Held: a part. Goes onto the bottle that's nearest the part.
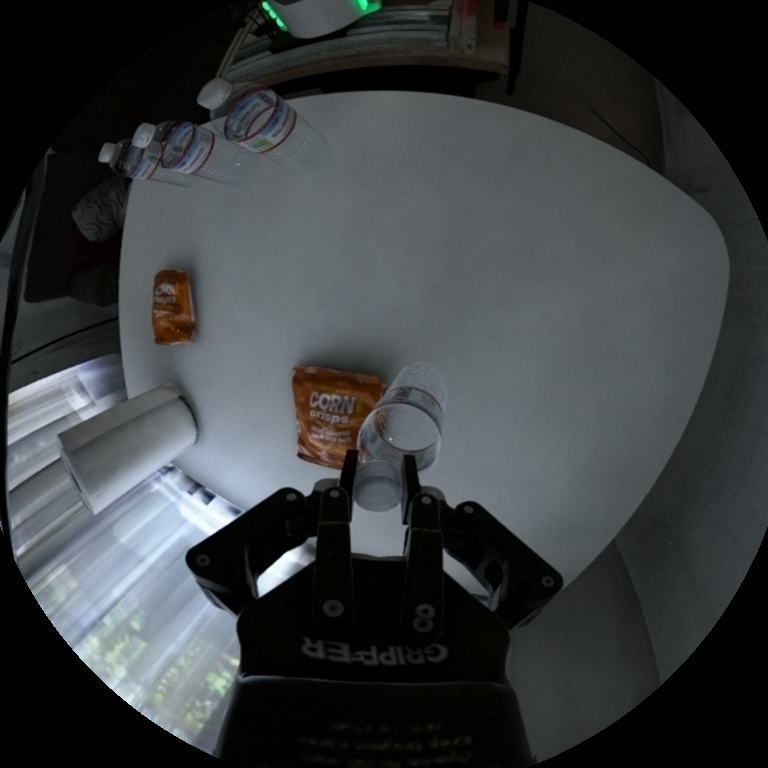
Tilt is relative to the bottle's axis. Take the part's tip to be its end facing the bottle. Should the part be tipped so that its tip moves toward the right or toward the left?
Its tip should move toward the right.

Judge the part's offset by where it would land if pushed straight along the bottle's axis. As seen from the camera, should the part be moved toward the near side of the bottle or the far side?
far

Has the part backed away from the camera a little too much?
No

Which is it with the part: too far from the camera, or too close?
Too close to the camera, 10 mm.
